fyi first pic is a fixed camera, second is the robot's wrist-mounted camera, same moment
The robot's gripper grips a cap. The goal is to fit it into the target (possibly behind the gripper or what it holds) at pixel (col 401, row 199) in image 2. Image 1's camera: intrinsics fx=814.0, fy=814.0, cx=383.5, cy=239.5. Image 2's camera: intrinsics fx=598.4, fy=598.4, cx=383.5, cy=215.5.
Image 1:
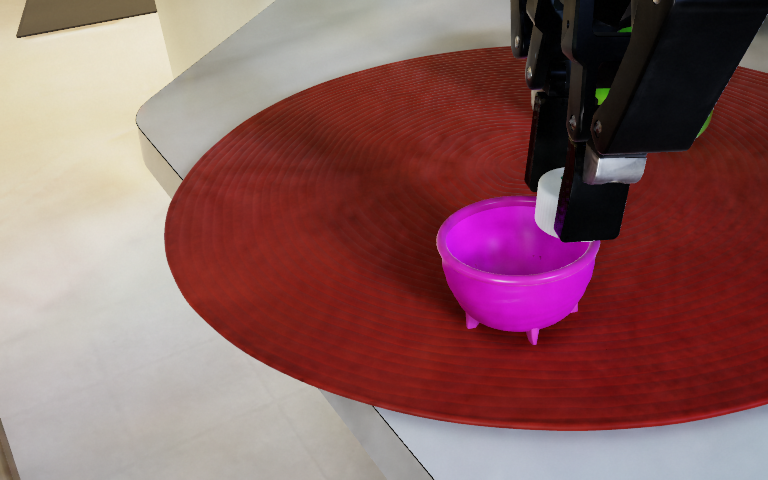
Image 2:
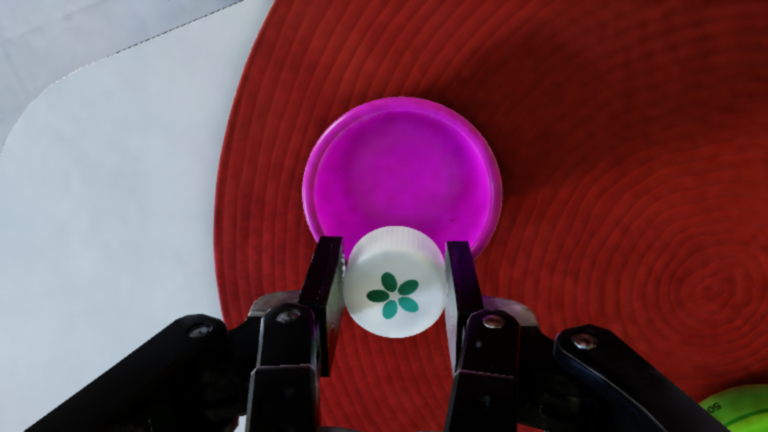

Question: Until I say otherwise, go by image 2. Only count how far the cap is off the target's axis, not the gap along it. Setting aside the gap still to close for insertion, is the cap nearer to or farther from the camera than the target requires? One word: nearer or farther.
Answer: farther

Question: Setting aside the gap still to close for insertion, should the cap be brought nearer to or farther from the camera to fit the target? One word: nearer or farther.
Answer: nearer

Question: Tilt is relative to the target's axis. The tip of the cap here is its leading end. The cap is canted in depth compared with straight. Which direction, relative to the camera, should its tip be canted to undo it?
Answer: Away from the camera
